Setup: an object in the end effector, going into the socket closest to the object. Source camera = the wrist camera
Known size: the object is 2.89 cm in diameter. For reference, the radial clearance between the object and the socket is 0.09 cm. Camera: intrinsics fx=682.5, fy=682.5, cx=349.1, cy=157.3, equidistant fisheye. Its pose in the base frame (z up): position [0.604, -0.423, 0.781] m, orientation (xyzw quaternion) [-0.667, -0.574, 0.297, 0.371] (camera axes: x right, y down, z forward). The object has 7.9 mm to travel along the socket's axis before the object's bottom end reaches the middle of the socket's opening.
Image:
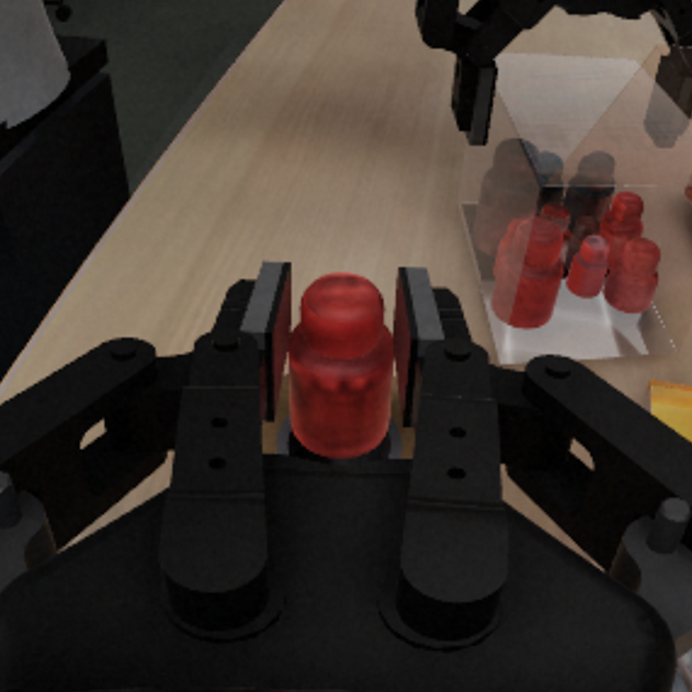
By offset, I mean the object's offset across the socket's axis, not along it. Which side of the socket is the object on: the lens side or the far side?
the far side

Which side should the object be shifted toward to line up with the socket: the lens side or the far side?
the lens side

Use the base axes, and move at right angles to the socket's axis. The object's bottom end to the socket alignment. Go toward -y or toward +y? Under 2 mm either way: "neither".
neither

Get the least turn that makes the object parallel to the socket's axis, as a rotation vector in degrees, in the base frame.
[0, 0, 0]

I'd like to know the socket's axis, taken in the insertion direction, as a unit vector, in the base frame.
[0.00, 0.00, -1.00]
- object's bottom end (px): (339, 419)
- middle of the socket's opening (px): (339, 443)
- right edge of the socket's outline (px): (390, 444)
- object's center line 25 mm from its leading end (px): (341, 366)
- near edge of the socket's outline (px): (337, 487)
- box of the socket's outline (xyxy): [287, 403, 390, 487]
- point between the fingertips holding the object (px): (342, 312)
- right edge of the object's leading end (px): (389, 420)
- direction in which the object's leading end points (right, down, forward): [-0.02, 0.84, 0.54]
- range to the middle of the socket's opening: 21.0 cm
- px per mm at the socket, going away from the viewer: 2.7
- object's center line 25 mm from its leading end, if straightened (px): (341, 366)
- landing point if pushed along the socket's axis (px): (339, 433)
